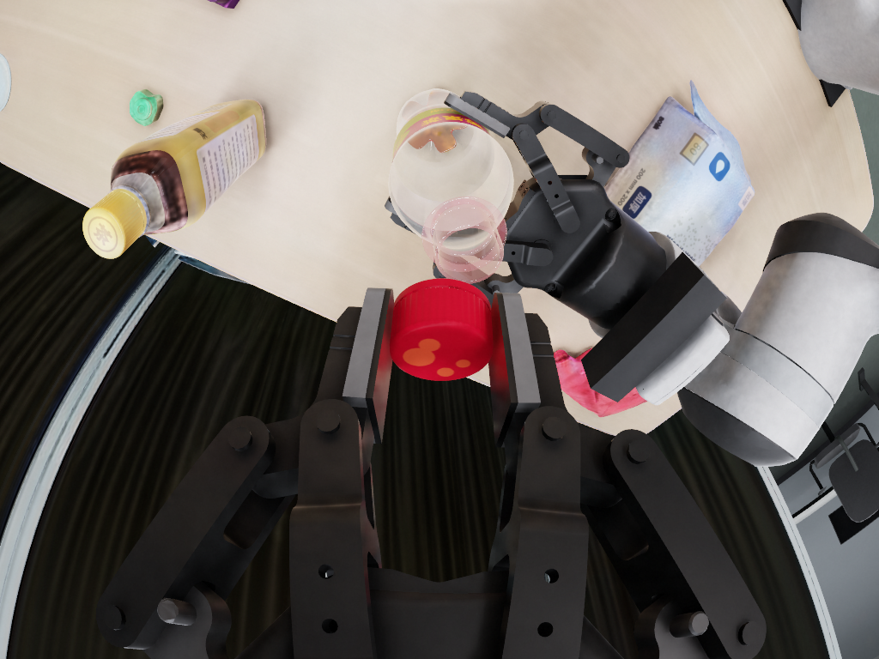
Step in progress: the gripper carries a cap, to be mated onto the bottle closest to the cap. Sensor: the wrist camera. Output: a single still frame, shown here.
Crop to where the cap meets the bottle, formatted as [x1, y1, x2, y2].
[300, 150, 550, 400]
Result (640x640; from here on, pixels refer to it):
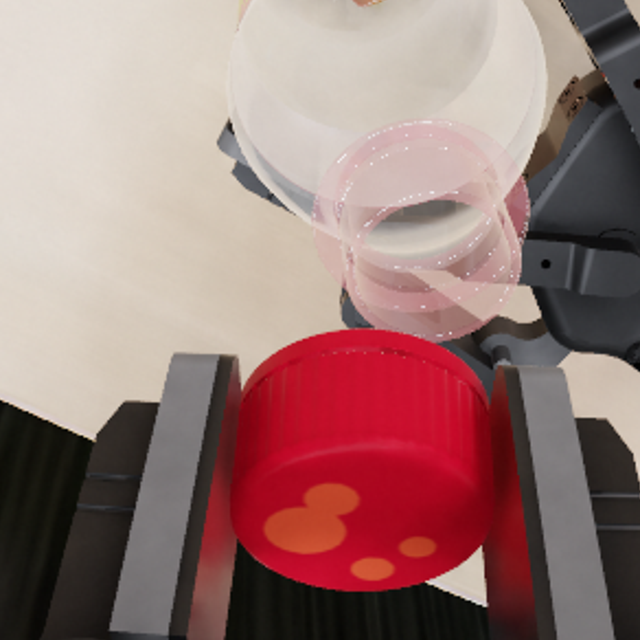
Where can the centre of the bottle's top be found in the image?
(434, 271)
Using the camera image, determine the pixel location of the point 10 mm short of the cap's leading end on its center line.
(363, 486)
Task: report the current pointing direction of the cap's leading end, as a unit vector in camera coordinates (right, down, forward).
[0.01, -0.79, 0.62]
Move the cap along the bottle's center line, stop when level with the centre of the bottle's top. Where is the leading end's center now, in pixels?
(346, 291)
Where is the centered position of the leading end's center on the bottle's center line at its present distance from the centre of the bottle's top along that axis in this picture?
(468, 393)
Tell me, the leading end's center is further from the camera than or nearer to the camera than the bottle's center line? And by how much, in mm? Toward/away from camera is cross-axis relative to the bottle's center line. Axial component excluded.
0.4 mm further
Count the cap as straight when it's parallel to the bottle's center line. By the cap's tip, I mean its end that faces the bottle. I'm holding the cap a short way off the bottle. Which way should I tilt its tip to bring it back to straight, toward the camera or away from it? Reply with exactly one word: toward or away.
away
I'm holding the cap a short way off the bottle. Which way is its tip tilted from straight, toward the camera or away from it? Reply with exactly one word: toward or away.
toward
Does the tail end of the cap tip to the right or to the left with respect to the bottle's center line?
Left
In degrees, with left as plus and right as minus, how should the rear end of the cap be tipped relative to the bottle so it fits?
-7°
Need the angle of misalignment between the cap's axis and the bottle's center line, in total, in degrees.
12
